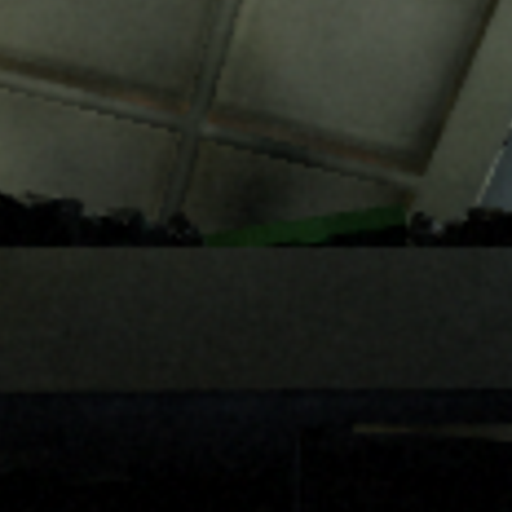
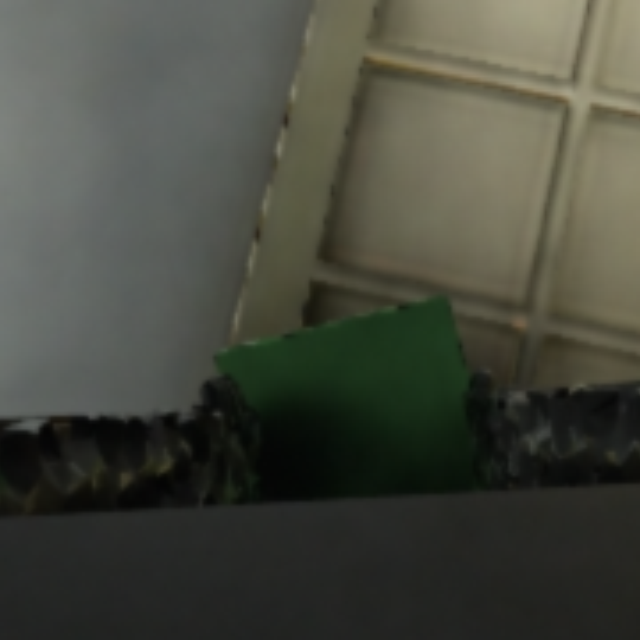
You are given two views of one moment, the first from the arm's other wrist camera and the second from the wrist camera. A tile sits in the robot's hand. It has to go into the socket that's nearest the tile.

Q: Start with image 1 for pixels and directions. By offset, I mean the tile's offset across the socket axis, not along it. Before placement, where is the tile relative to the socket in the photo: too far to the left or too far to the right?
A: It's too far to the right.
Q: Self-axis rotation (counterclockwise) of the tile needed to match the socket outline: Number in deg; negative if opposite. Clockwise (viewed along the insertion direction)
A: -27
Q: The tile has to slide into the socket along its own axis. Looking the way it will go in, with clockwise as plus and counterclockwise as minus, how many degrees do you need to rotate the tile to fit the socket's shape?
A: +27°
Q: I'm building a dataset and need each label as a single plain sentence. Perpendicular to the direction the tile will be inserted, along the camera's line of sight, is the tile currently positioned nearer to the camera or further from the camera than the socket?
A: It is positioned nearer to the camera.
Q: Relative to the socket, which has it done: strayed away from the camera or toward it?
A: toward
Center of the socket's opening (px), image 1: (279,254)
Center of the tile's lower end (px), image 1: (308,312)
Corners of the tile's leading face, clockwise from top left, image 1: (171,237), (405,200), (432,379), (224,410)
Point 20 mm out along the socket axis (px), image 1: (276,359)
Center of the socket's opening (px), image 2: (391,411)
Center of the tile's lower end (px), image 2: (360,438)
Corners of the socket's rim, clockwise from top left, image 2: (308,275), (524,327), (479,556), (256,497)
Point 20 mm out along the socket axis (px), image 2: (393,437)
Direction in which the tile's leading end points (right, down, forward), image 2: [0.06, 0.15, 0.99]
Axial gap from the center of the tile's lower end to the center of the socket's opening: 13.1 mm
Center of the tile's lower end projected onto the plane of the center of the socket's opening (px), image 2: (363,422)
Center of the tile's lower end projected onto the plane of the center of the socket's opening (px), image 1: (307,248)
